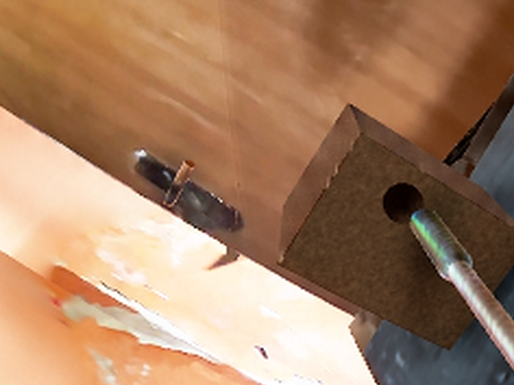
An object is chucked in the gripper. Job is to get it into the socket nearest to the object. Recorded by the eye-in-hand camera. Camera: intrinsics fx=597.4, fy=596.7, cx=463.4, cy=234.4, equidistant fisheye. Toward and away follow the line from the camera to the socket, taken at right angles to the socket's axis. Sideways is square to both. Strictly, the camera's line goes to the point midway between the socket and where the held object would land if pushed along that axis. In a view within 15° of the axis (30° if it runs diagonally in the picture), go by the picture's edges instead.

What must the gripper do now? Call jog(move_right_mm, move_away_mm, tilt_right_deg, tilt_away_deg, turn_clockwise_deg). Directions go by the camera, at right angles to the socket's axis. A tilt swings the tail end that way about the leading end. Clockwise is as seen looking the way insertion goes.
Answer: jog(-3.0, -7.9, -3, -3, 0)
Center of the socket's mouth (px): (403,203)
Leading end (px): (424,221)
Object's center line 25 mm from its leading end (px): (449,257)
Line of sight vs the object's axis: 26.3 degrees
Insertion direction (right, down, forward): [-0.25, -0.36, 0.90]
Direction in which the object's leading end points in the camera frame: [-0.31, -0.38, 0.87]
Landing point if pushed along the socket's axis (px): (424,221)
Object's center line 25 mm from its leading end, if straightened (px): (443,255)
